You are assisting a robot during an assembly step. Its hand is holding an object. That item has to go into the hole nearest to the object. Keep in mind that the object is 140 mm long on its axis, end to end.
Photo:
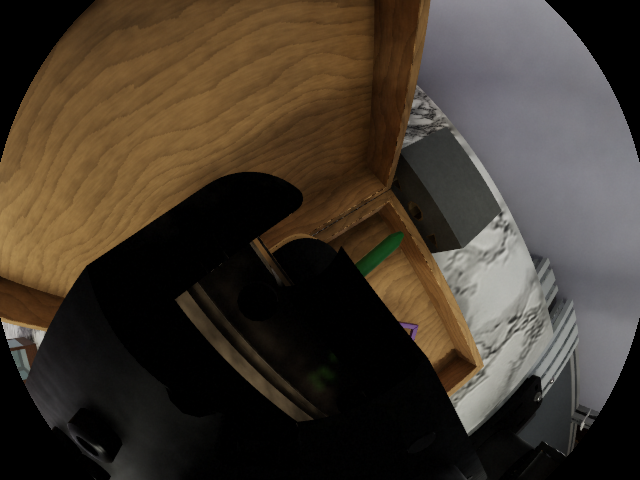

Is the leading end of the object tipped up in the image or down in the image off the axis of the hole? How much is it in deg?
up, 6°

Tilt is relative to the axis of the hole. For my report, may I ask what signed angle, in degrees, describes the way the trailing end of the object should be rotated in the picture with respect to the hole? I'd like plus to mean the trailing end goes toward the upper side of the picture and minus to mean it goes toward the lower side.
+6°
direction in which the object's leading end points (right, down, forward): [0.78, -0.58, 0.24]

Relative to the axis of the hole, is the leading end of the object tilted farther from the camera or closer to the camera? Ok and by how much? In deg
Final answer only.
farther, 8°

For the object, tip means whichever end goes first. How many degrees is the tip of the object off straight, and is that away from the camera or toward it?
8°, away from the camera
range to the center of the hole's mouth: 14.3 cm
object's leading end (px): (401, 233)
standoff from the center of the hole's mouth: 16 mm

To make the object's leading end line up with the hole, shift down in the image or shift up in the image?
up
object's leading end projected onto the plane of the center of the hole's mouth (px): (420, 220)
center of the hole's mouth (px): (415, 211)
